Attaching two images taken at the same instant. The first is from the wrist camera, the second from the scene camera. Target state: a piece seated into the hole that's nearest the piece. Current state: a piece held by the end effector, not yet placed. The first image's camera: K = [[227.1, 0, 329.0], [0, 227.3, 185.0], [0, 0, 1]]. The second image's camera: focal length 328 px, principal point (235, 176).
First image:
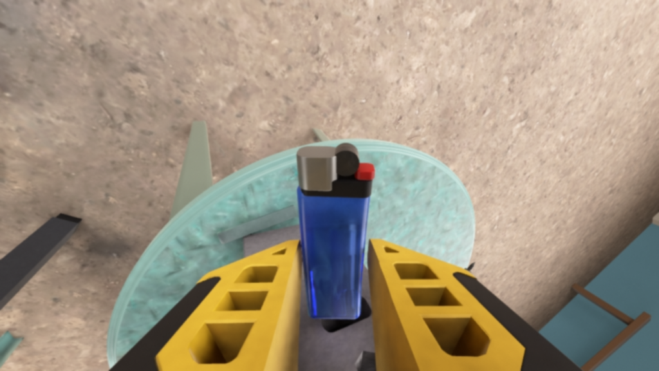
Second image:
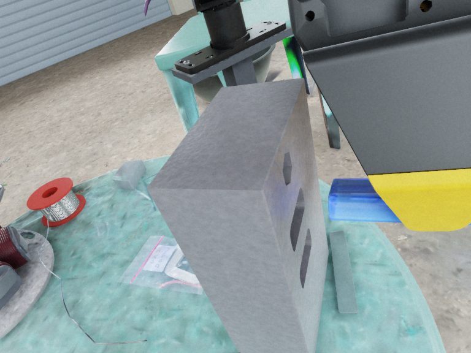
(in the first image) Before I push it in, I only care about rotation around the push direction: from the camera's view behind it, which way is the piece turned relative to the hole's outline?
Clockwise

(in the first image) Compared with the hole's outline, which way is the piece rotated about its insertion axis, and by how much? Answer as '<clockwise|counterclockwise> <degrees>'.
clockwise 25

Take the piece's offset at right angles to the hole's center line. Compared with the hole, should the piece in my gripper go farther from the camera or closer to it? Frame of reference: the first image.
It should go farther from the camera.

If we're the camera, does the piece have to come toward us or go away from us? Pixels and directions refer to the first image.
away from us

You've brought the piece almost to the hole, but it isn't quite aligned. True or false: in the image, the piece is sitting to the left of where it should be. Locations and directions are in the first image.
True

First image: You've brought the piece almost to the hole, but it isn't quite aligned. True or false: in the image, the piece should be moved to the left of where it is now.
False

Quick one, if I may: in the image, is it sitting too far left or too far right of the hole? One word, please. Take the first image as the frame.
left

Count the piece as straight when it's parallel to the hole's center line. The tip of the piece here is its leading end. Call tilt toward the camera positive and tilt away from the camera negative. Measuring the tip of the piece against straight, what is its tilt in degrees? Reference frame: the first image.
-2°

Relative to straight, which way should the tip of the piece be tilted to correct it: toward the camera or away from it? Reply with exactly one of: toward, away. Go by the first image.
toward

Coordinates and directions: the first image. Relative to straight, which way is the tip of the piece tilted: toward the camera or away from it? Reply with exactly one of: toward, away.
away
